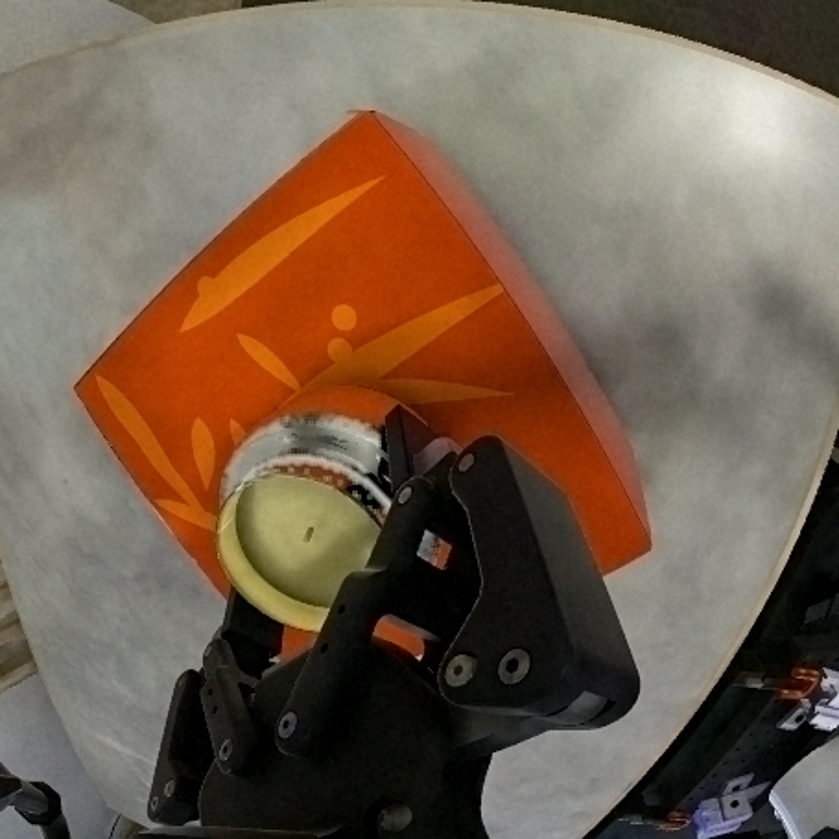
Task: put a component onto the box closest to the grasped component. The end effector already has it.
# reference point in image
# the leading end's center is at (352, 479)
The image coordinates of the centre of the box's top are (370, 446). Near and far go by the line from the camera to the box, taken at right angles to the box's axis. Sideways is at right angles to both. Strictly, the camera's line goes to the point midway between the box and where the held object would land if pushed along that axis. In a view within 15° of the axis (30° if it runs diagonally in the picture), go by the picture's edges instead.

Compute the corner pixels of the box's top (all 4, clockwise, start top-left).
(111, 341), (367, 106), (655, 548), (366, 675)
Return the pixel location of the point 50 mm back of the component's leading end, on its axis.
(311, 543)
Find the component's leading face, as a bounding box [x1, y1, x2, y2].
[262, 384, 450, 561]
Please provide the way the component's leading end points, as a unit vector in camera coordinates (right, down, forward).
[0.27, -0.23, 0.93]
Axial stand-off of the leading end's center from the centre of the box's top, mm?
3.3 mm
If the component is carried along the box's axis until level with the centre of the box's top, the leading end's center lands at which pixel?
(354, 476)
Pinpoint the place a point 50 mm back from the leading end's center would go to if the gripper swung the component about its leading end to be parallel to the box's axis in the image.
(312, 544)
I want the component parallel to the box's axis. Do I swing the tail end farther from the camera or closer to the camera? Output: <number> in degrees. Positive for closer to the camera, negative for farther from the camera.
0
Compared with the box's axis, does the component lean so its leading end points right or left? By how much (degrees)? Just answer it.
0 degrees
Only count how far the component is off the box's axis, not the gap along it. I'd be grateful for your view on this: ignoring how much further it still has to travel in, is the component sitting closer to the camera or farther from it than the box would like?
farther
